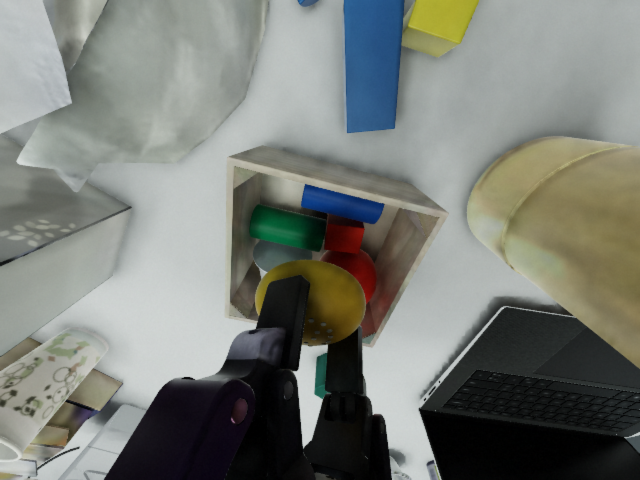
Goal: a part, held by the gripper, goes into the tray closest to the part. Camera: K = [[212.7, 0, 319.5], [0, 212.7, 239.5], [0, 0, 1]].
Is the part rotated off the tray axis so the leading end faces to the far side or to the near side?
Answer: near side

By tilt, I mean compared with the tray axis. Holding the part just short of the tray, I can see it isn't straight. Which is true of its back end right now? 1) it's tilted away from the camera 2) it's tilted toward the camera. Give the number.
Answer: 1

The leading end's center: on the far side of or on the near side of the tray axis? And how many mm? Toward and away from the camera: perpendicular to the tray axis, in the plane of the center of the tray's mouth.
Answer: far side, 1.3 mm

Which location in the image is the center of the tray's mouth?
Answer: (317, 275)

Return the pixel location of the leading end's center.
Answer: (311, 296)

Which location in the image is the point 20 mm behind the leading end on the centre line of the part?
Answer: (307, 326)

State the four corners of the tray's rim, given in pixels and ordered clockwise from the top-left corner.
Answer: (233, 165), (442, 217), (369, 343), (229, 316)

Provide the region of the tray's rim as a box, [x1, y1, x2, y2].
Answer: [229, 165, 442, 343]

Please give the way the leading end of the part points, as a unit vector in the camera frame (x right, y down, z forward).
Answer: [0.07, -0.61, 0.79]

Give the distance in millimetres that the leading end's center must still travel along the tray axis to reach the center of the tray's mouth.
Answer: 19.8 mm

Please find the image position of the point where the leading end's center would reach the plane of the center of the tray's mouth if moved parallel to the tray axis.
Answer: (313, 276)

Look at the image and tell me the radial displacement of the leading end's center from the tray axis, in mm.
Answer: 2.9 mm
